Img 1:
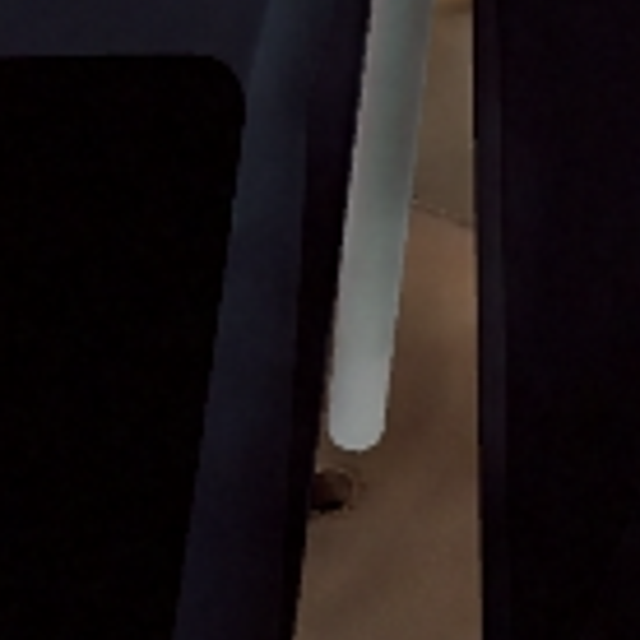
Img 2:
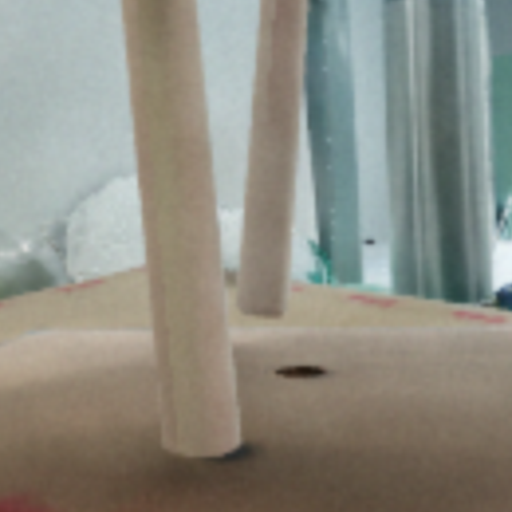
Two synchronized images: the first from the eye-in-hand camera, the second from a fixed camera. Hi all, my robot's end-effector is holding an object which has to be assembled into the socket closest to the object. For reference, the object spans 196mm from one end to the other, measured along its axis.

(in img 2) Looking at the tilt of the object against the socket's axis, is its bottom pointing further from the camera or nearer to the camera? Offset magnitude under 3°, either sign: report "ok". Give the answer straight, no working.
nearer

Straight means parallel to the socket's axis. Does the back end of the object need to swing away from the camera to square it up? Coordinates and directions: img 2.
No

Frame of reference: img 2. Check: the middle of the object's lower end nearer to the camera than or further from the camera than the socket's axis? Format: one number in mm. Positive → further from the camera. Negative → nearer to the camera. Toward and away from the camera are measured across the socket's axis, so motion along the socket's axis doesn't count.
1.6

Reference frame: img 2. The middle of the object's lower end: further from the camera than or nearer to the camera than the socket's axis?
further

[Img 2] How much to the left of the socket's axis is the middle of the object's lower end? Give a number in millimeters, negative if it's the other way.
3.2

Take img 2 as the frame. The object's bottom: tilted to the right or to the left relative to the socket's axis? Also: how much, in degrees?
left, 6°

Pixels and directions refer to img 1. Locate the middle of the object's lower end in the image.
x=354, y=430

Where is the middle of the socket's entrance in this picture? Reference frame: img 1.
x=326, y=491

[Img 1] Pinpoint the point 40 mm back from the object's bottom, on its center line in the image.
x=385, y=126

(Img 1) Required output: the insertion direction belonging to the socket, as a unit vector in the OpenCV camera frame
[0.04, 0.84, 0.54]

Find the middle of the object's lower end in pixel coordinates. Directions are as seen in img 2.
x=261, y=316

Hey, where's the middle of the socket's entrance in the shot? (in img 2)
x=300, y=372

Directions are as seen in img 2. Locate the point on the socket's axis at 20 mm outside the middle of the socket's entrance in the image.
x=292, y=142

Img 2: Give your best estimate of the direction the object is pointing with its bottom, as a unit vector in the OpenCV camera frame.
[-0.08, 0.97, -0.24]

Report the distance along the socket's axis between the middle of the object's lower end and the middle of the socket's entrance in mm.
4.7 mm

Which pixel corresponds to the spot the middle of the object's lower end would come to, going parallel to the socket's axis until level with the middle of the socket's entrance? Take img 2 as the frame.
x=263, y=369

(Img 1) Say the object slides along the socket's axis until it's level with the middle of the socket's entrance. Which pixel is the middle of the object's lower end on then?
x=360, y=467

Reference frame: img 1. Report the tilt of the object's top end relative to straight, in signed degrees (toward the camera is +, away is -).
+12°

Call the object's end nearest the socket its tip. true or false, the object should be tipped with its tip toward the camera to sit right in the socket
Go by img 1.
true
